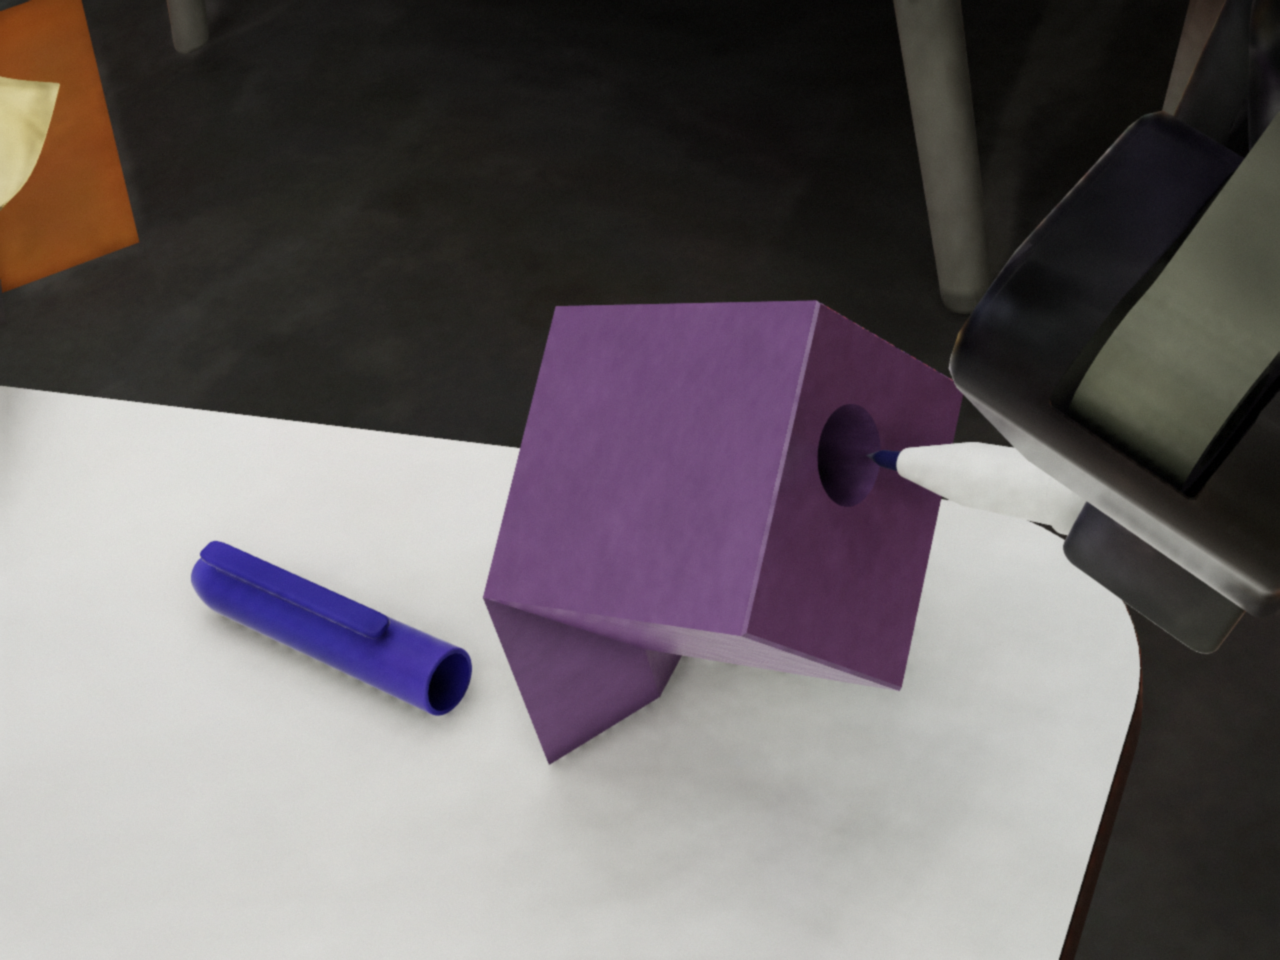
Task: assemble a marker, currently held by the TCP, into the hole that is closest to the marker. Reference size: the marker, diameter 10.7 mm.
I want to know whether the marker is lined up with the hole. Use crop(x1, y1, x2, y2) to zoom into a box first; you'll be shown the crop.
crop(790, 200, 1250, 660)
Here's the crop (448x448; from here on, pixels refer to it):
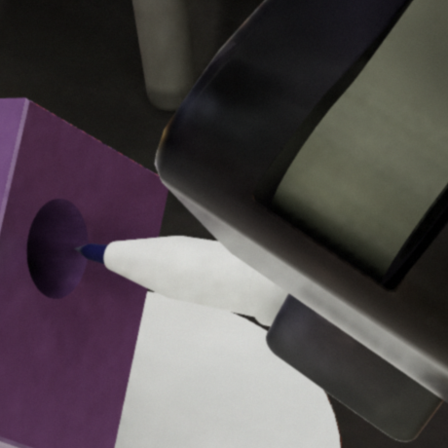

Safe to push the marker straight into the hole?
Not yet. Tilt the marker's rear end 6 deg toward the top of the picture and 2 deg further from the camera, pivoting on its leading end. Then guide it straight in.
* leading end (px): (74, 248)
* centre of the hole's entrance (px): (58, 248)
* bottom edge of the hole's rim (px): (55, 298)
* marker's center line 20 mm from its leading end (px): (187, 269)
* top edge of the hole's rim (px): (61, 198)
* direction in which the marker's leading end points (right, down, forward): [-0.68, -0.15, 0.72]
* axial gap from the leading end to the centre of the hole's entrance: 3.0 mm
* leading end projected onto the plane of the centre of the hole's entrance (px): (57, 247)
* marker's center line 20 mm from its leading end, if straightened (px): (192, 254)
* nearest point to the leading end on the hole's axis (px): (75, 249)
